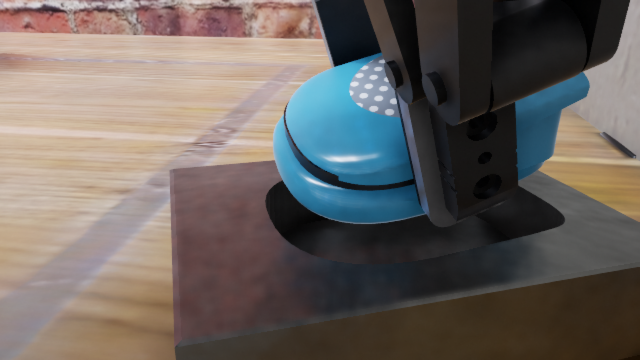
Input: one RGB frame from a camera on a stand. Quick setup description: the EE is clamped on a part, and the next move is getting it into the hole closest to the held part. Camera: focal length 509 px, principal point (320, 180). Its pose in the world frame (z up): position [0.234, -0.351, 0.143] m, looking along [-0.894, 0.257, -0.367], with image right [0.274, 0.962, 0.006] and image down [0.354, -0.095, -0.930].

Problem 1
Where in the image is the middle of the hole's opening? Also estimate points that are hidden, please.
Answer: (404, 201)
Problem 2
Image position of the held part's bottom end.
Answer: (402, 152)
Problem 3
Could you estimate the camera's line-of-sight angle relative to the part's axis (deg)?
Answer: 56°
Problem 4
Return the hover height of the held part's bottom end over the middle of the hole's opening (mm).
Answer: 9.9 mm
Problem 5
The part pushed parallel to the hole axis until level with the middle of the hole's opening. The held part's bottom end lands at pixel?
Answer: (400, 184)
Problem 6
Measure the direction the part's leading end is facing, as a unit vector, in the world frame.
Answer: [-0.24, 0.11, -0.96]
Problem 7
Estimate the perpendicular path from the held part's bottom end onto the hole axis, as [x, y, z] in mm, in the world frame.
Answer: [12.3, -4.3, 0.0]
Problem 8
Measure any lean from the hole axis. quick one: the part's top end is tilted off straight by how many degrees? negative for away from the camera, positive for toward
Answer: +16°
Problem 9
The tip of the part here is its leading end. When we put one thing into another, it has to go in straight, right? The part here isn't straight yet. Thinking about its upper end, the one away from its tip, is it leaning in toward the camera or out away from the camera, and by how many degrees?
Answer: In toward the camera, 16 degrees.
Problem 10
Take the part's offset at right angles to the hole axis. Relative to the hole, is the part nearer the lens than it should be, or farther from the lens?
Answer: Farther
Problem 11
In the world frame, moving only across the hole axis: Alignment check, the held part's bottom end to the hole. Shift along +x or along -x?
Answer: +x
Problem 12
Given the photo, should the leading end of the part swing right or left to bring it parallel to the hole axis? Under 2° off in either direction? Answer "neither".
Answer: neither
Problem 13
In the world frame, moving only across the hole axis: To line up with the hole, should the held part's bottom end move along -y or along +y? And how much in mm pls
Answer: -y, 4.3 mm
